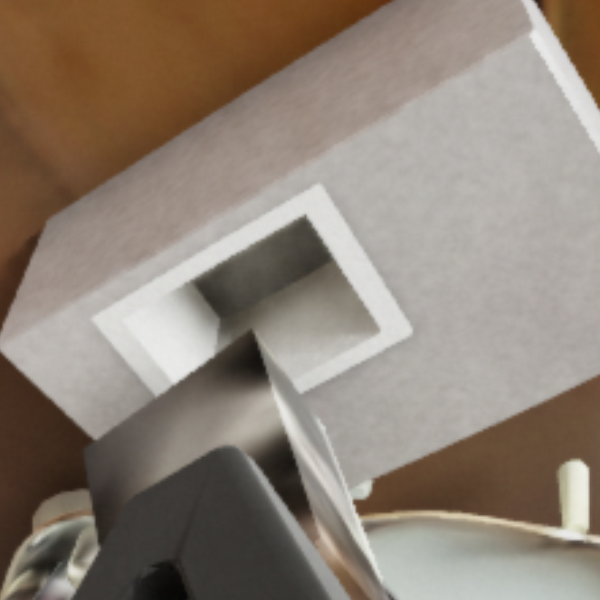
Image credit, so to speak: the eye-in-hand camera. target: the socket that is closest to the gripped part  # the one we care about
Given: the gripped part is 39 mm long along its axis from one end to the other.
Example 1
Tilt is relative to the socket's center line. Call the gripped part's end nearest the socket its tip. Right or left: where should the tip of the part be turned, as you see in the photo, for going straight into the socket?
right
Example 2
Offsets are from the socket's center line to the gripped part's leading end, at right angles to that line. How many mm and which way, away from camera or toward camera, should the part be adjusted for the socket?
5.4 mm toward the camera.
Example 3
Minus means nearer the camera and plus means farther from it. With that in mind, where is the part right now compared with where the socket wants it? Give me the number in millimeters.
+5.4 mm
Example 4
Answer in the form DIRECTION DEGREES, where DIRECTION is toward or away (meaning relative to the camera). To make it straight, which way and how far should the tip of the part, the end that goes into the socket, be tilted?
toward 11.4
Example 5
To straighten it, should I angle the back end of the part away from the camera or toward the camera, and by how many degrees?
Away from the camera, 11.4 degrees
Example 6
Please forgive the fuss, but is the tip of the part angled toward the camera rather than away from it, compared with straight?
No
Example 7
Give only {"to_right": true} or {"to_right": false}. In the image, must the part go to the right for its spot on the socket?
{"to_right": true}
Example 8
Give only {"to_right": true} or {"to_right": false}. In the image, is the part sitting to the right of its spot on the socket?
{"to_right": false}
